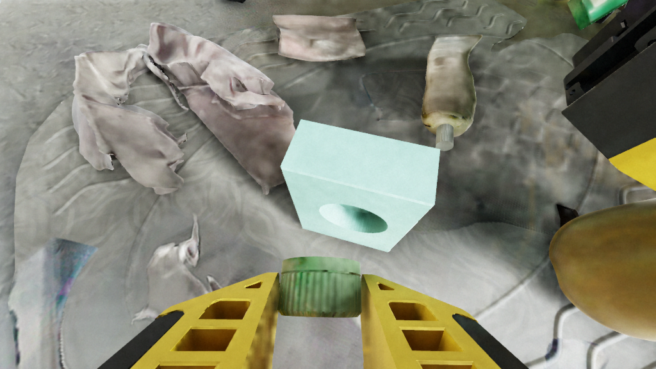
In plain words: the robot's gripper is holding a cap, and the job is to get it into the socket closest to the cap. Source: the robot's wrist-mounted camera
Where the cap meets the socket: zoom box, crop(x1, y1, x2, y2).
crop(180, 129, 420, 369)
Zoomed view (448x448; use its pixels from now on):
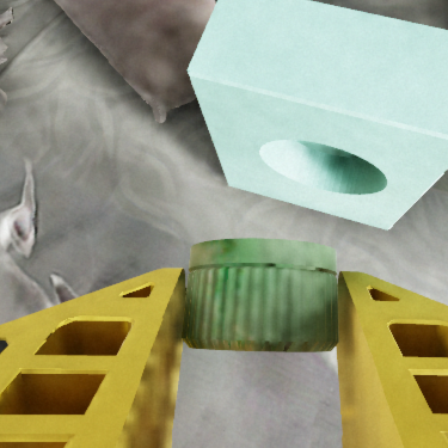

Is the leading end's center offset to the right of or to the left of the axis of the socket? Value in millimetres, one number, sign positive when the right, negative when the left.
-7

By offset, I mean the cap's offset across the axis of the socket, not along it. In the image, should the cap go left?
No
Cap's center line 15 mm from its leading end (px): [260, 336]
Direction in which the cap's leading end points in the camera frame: [0.02, -0.89, 0.45]
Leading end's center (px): [263, 251]
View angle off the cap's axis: 81 degrees
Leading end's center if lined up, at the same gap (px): [296, 267]
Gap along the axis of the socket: 23 mm

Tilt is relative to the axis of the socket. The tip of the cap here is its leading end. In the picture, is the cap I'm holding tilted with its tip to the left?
Yes

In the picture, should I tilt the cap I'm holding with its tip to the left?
No
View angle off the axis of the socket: 71 degrees

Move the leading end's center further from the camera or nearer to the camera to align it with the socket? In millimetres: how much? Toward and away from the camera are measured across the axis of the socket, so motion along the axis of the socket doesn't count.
Further, 8 mm

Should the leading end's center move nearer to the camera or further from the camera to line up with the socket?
Further
